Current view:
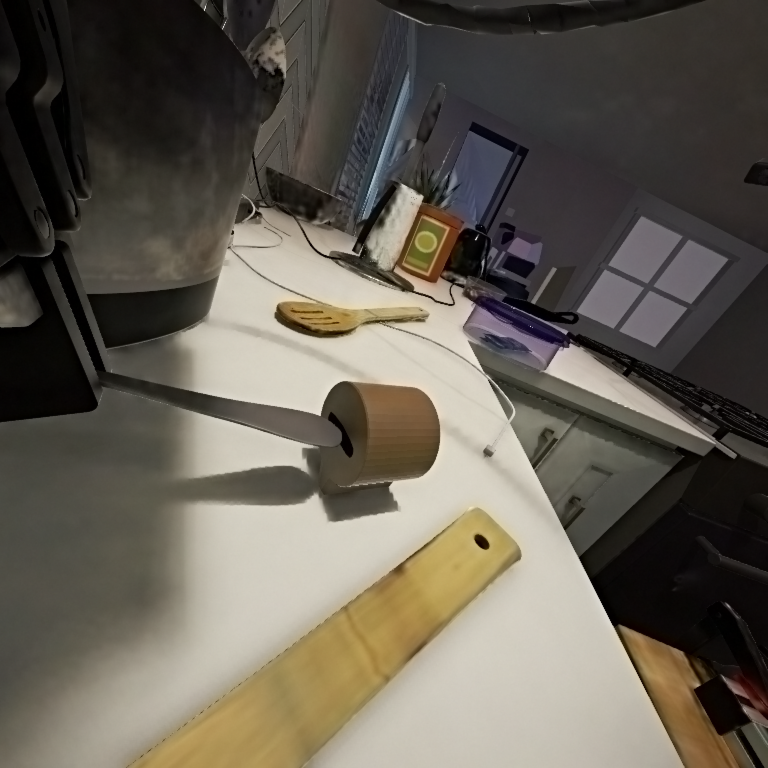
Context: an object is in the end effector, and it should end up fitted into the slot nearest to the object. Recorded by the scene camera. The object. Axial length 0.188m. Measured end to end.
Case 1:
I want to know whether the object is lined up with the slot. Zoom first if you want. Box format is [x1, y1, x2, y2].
[100, 300, 410, 610]
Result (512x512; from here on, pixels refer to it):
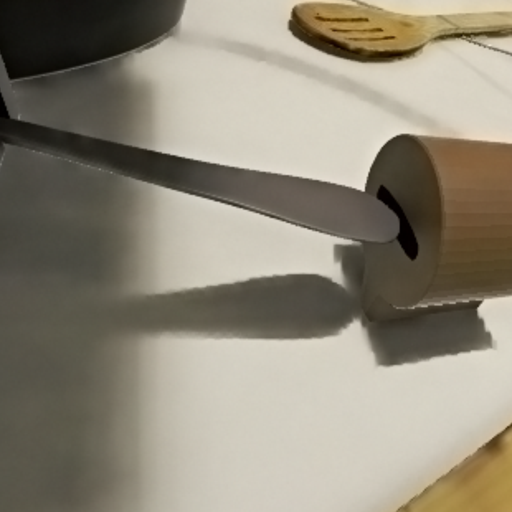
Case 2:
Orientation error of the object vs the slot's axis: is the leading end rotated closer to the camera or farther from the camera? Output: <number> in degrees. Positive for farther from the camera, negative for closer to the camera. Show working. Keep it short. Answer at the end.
If it were straight, the object would be seen about 62° from end-on
It's seen about 56° from end-on
Its back end leans 62 - 56 = 6° closer to the camera, so its leading end points farther from the camera
So: 6
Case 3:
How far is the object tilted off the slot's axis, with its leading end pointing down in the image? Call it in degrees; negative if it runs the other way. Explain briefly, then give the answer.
Leading end at (396, 220)
50 mm back along its center line: (191, 178)
If it were straight, that would be at (177, 223)
The difference has a component of 44.3 px up in the image
At about 4.99 px/mm, that's 44.3 / 4.99 = 8.9 mm
Its back end leans asin(8.9 / 50) = 10° that way, so its leading end points down in the image
So: 10
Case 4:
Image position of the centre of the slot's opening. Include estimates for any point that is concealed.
(396, 219)
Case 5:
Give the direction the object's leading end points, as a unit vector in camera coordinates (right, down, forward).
[0.73, 0.26, 0.63]
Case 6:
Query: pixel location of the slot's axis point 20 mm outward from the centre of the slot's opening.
(321, 220)
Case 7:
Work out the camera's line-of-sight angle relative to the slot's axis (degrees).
62°
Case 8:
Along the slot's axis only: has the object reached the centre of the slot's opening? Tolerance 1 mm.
Yes
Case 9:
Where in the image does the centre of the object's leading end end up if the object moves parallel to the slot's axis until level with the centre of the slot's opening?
(397, 220)
